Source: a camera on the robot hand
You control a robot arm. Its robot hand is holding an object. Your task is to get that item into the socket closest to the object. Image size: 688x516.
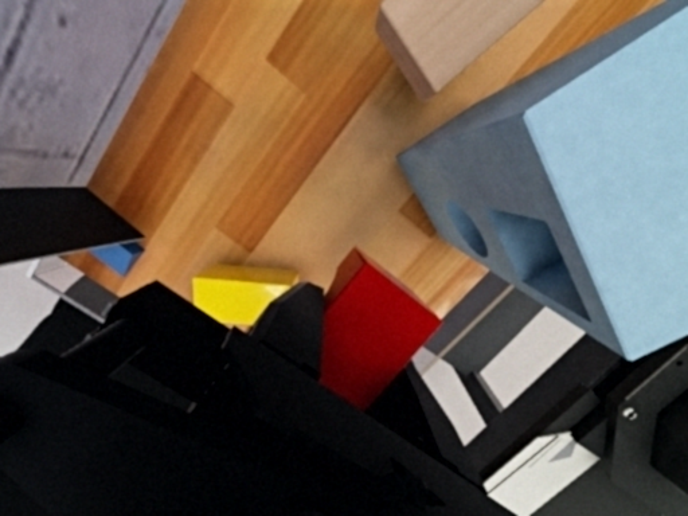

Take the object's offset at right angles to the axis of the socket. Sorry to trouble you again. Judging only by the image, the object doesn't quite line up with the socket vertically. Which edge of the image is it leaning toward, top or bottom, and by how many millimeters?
Top, 15.2 mm
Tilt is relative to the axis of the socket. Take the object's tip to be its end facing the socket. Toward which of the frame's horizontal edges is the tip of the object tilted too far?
Toward the top edge
